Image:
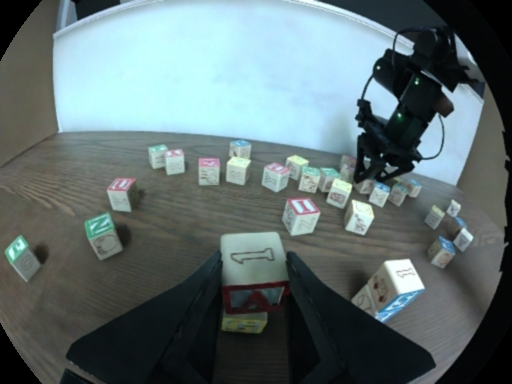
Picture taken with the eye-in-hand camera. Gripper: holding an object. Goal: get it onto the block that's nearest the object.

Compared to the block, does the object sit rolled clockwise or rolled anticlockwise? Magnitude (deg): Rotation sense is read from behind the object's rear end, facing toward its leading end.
8° anticlockwise

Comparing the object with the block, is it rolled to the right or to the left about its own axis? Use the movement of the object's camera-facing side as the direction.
right

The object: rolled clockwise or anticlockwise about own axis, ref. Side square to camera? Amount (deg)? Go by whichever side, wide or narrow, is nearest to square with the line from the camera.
11° anticlockwise

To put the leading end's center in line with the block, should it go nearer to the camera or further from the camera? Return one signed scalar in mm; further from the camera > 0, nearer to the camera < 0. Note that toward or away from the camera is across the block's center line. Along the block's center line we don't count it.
5.0

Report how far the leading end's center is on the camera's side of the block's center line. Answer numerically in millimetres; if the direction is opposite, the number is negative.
5.0

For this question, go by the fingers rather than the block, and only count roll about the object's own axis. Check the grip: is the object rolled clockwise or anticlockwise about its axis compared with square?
anticlockwise
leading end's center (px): (251, 289)
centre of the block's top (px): (244, 298)
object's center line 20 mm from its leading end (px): (253, 268)
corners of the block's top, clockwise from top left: (225, 277), (266, 281), (267, 321), (220, 317)
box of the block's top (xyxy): [220, 277, 267, 321]
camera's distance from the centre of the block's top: 13.7 cm
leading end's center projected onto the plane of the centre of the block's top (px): (247, 306)
